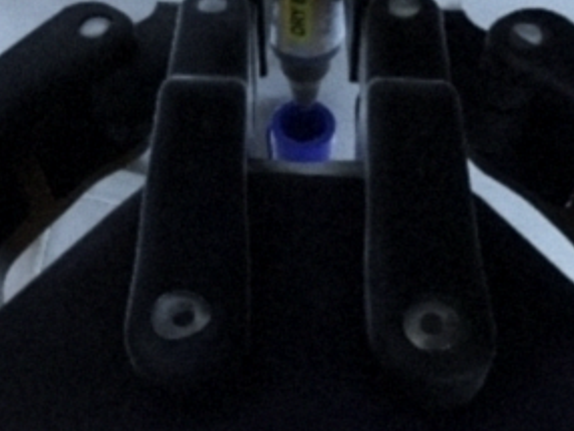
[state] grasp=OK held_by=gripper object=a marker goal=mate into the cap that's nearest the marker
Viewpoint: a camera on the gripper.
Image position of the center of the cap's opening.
(303, 123)
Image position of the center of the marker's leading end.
(304, 110)
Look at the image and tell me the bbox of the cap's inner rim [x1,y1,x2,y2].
[279, 104, 327, 142]
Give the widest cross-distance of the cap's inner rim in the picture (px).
48 px
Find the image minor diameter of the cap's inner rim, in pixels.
38 px
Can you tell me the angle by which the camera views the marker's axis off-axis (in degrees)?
35°
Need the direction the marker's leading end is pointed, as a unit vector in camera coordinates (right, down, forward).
[0.04, 0.57, 0.82]
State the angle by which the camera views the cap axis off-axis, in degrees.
38°
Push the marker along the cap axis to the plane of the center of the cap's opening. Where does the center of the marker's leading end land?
(304, 128)
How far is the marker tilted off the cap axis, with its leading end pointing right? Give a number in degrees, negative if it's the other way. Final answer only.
0
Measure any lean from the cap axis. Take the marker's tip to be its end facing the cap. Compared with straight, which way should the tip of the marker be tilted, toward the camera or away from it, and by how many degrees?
Toward the camera, 4°
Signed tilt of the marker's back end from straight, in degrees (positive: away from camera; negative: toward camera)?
-4°
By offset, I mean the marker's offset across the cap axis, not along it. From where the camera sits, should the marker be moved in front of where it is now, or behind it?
behind
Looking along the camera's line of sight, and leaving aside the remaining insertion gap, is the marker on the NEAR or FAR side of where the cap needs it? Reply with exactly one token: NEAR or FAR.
NEAR
